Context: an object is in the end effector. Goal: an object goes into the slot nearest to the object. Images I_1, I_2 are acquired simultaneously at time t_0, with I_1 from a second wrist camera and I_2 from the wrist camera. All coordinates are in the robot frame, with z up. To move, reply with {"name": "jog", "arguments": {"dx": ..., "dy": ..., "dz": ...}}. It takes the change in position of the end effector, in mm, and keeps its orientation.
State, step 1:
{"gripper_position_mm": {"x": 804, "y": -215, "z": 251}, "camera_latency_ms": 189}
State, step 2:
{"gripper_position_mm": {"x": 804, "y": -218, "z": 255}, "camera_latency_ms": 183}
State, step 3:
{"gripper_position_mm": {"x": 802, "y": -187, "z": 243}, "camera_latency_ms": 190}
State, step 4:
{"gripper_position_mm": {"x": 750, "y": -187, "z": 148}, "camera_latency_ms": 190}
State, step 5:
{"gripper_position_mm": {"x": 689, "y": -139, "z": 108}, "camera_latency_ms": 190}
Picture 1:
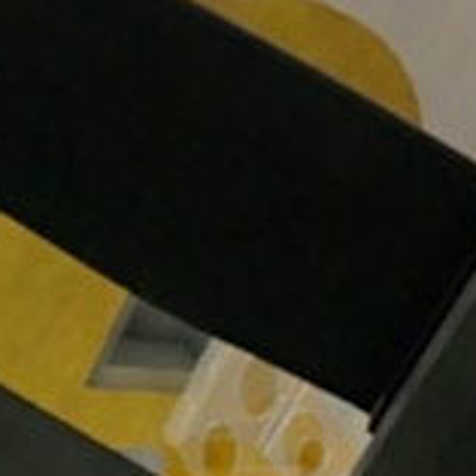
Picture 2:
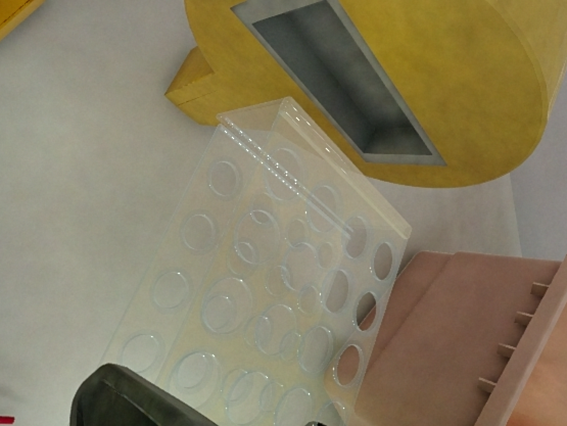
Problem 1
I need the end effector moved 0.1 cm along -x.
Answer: {"name": "jog", "arguments": {"dx": -1, "dy": 0, "dz": 0}}
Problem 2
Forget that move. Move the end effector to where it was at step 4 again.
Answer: {"name": "jog", "arguments": {"dx": 61, "dy": -48, "dz": 40}}
